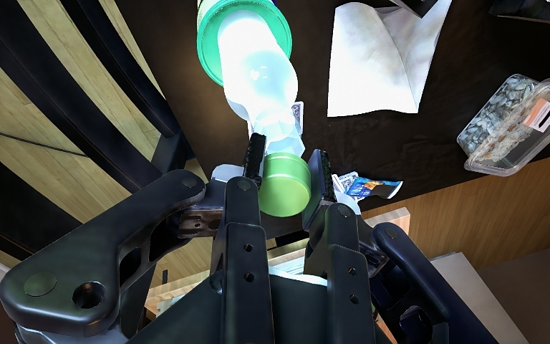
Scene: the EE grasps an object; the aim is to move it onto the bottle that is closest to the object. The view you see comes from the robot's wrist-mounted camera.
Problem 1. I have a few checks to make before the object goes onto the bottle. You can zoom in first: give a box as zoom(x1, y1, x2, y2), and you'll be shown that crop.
zoom(190, 120, 300, 230)
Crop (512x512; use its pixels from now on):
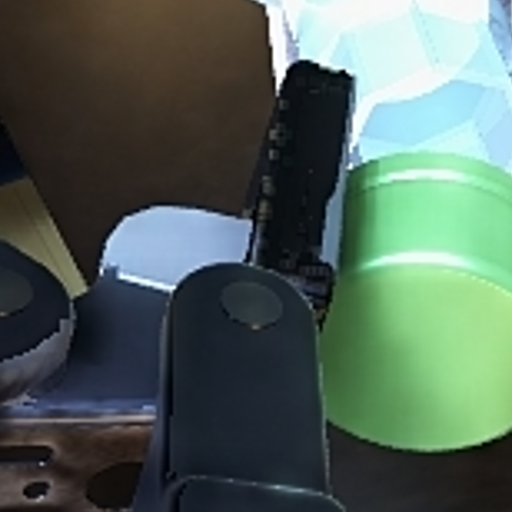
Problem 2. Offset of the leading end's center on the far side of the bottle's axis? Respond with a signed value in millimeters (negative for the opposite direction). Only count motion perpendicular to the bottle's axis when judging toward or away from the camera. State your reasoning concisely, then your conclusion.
Leading end at (429, 254), bottle at (436, 147)
Gap along the axis ≈ 11.2 mm
Pushed straight on, it lands at (407, 186)
Its miss has a component of 27.7 px away from the camera
Scale that way ≈ 6.83 px/mm
Offset = 27.7 / 6.83 = 4.1 mm
So: 4.1
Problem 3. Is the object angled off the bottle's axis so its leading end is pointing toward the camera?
no
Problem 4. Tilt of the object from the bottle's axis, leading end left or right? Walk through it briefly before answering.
Leading end at (429, 254)
10 mm back along its center line: (425, 320)
If it were straight, that would be at (450, 321)
The difference has a component of 23.4 px left
At about 10.01 px/mm, that's 23.4 / 10.01 = 2.3 mm
Its back end leans asin(2.3 / 10) = 13° that way, so its leading end points right
So: right
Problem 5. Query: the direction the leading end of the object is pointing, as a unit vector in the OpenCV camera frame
[0.06, -0.65, 0.76]
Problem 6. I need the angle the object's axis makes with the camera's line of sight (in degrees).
41°
